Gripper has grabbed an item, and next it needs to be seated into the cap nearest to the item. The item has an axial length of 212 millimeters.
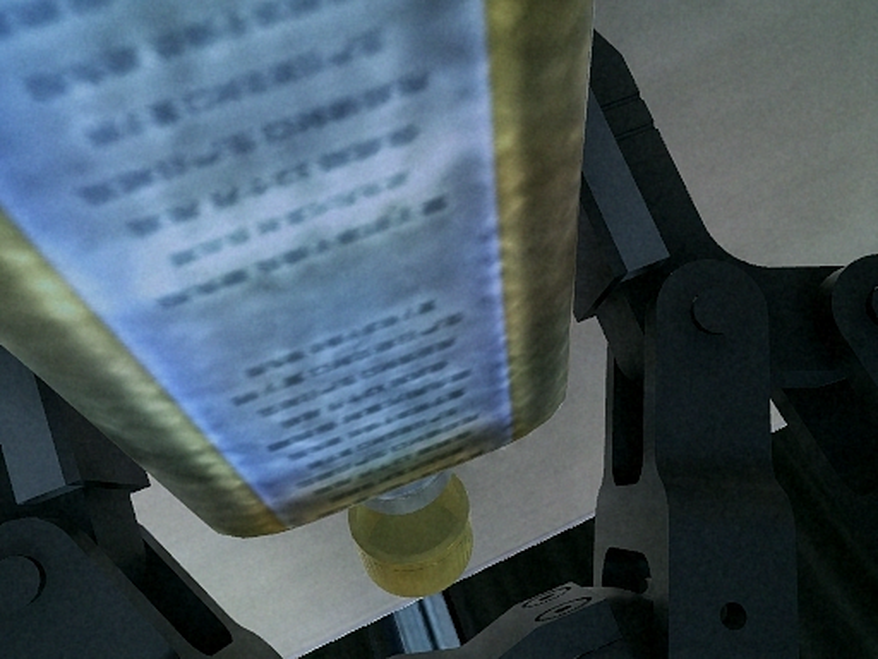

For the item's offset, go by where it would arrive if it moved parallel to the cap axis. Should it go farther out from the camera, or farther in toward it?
Farther out from the camera, 3 mm.
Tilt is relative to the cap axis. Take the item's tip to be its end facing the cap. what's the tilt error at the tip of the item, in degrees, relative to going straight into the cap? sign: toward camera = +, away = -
-12°
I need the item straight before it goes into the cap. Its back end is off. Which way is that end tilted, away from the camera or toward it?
Toward the camera.
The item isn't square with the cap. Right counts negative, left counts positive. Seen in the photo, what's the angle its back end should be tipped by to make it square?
-4°
